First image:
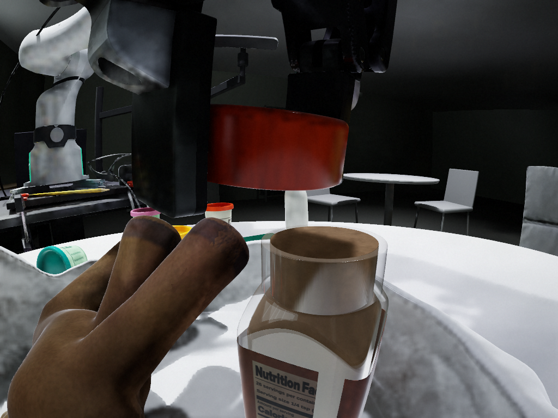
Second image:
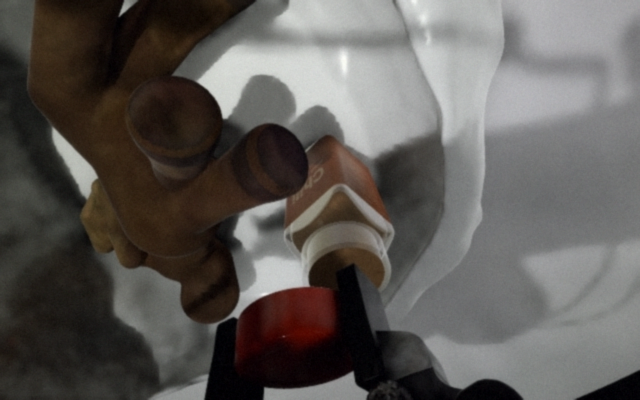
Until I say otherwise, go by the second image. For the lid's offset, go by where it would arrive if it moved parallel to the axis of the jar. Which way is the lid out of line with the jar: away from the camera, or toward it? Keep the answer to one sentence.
It is out of line toward the camera.
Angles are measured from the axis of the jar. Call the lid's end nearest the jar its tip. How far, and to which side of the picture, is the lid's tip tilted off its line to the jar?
3.7° to the left
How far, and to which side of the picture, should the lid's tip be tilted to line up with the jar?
3.7° to the right
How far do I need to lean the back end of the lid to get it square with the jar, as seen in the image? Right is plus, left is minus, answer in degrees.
-3.7°
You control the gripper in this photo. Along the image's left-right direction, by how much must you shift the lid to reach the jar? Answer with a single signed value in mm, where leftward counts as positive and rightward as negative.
-19.7 mm
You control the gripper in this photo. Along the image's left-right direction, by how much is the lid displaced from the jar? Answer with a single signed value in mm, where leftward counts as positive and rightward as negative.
+19.7 mm
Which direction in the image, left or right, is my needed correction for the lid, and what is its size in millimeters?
Right, 19.7 mm
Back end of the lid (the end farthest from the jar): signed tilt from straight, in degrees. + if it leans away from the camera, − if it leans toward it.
9.9°
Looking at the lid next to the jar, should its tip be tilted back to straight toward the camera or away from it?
Its tip should be tilted back away from the camera.
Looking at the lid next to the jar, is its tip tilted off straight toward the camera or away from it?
Its tip is tilted off toward the camera.
